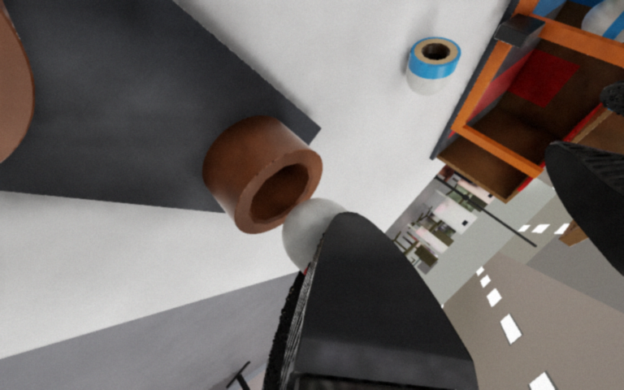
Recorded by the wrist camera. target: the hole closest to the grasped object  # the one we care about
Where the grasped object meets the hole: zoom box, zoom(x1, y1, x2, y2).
zoom(210, 140, 340, 270)
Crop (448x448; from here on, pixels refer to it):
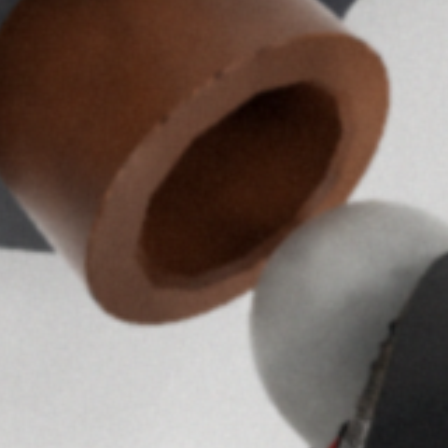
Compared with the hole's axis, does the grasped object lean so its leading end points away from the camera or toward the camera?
Toward
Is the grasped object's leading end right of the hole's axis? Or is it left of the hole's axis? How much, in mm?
0.8 mm left
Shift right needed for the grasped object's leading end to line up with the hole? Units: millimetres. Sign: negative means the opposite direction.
0.8
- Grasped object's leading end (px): (290, 239)
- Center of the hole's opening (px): (253, 191)
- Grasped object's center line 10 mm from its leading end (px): (353, 303)
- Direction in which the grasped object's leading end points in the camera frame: [-0.70, -0.67, 0.27]
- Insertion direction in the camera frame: [-0.65, -0.63, 0.43]
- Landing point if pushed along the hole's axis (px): (248, 195)
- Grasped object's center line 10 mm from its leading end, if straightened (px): (348, 301)
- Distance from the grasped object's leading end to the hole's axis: 0.8 mm
